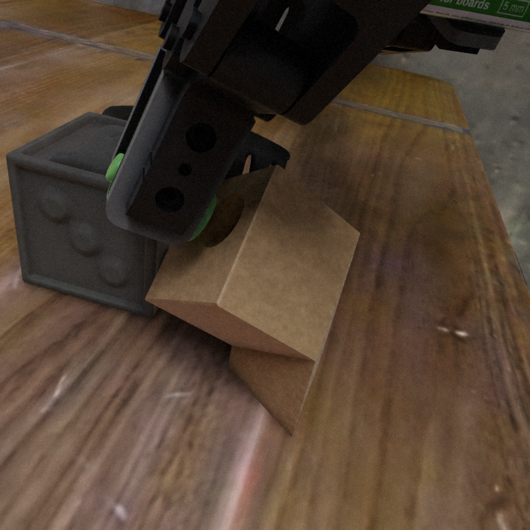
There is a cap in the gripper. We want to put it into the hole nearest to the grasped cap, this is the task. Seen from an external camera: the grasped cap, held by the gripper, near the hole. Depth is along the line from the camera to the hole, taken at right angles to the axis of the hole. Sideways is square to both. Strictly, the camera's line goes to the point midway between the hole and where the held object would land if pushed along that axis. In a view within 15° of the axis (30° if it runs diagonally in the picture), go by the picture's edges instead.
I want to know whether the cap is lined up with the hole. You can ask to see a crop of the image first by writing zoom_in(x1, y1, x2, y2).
zoom_in(60, 80, 280, 300)
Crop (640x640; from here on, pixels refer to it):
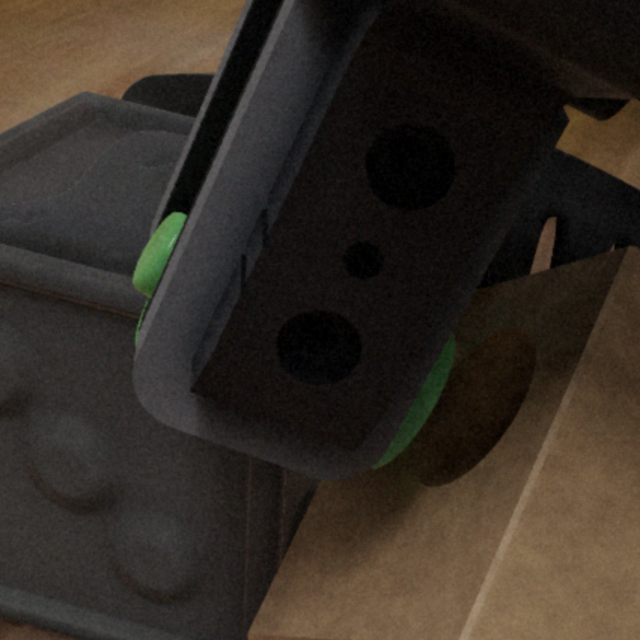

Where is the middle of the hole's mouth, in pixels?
(472, 406)

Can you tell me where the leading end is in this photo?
(407, 397)

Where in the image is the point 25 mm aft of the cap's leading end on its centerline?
(173, 259)

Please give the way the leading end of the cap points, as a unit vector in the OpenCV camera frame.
[0.76, 0.44, 0.48]

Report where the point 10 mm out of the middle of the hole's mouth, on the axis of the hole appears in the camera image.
(389, 348)

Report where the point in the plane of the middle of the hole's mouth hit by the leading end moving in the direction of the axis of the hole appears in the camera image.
(437, 417)

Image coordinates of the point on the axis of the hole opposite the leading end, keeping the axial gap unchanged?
(442, 385)

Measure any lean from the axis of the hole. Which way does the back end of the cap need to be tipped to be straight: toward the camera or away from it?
The back end needs to be tipped toward the camera.

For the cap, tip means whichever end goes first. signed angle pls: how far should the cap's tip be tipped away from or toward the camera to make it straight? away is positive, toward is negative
+3°

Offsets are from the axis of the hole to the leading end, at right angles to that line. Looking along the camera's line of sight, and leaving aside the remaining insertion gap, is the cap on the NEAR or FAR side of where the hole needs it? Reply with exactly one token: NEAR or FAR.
FAR

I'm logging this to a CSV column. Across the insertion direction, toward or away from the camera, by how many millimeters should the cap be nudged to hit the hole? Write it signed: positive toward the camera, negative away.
5

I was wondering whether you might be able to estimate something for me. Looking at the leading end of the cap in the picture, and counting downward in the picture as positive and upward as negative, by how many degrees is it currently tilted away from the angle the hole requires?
-3°

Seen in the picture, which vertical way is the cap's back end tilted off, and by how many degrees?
Down, 3°

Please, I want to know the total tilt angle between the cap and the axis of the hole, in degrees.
4°
